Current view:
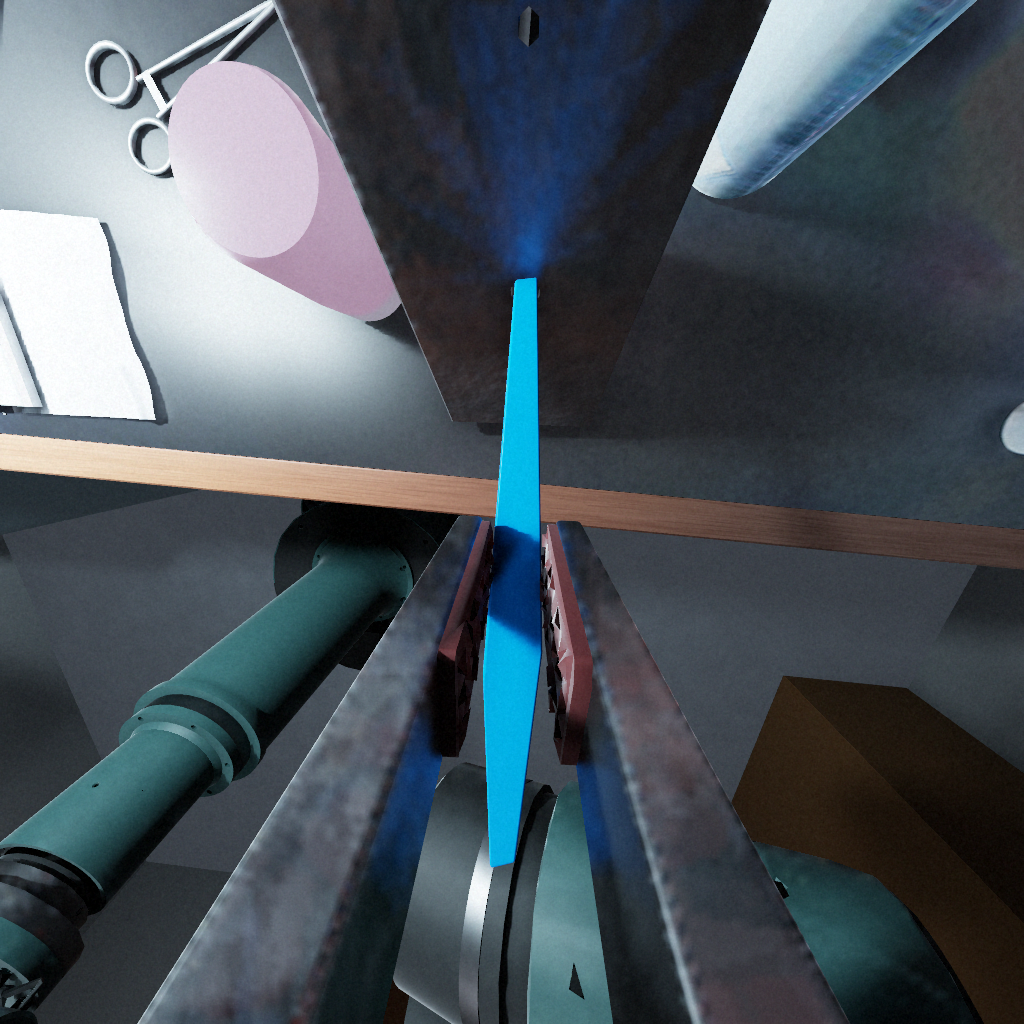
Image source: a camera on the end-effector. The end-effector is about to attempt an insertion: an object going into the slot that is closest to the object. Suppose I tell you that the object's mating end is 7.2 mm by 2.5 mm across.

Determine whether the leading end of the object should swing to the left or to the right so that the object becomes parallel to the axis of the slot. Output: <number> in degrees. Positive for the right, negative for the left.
1.5
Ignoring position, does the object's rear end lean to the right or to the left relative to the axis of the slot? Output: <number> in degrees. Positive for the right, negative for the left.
1.5
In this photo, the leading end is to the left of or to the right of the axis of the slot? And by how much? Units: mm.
0.1 mm right
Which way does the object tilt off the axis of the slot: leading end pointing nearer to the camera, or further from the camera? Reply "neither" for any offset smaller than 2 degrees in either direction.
nearer
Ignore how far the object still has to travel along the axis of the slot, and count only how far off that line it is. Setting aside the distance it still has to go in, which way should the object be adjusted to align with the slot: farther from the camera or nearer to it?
Farther
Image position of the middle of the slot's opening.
[525, 292]
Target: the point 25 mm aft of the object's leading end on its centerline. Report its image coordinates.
[523, 366]
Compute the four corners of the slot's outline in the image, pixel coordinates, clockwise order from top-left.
[510, 286], [540, 287], [539, 298], [511, 297]
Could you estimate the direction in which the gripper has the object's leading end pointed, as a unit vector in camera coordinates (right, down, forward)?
[0.04, -0.99, 0.13]
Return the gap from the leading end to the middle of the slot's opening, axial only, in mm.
1.6
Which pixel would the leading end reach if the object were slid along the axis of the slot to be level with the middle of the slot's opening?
[526, 275]
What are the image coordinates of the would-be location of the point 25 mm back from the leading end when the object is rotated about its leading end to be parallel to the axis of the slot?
[521, 360]
